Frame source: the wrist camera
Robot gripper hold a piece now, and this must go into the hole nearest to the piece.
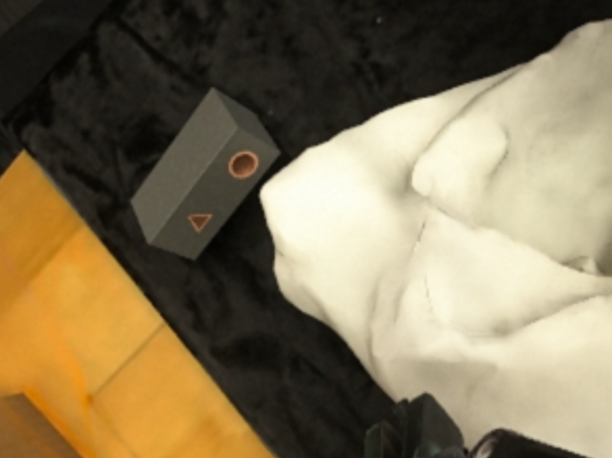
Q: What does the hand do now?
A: Tilt the piece's rear end 23° toward the camera, pivoting on its leading end. Move the piece 2.9 mm left and 1.7 mm toward the camera. Then slide it straight in.
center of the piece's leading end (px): [398, 402]
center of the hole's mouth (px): [243, 164]
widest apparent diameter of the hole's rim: 25 px
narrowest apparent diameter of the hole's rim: 20 px
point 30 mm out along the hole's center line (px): [267, 204]
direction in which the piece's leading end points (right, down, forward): [-0.52, -0.84, 0.16]
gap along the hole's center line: 140.0 mm
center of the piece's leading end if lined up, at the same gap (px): [390, 404]
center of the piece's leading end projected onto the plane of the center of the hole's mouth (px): [250, 164]
